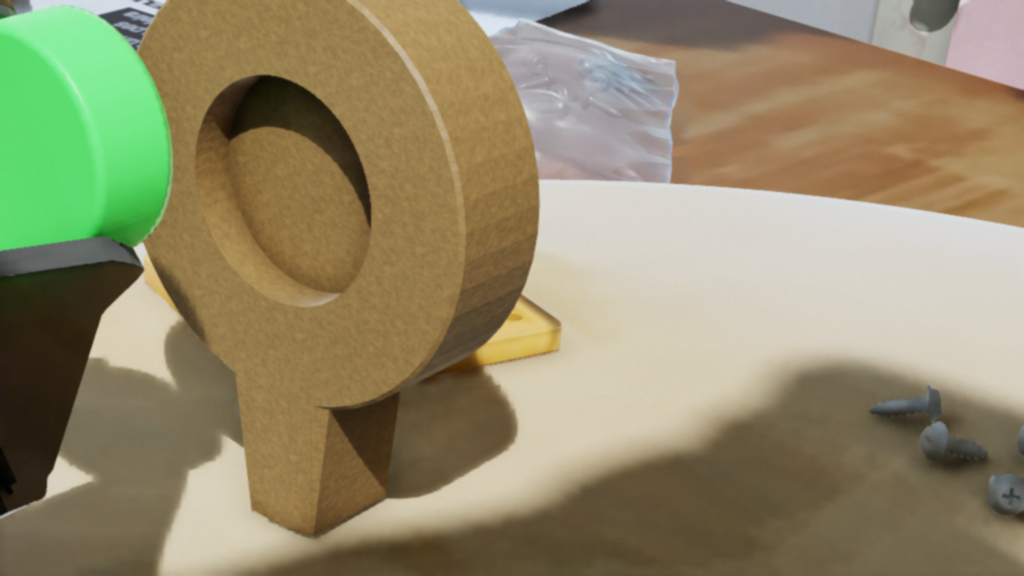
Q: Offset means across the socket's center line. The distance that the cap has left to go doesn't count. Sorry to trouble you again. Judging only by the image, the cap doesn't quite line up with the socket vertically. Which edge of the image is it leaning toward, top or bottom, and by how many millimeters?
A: Top, 16.1 mm
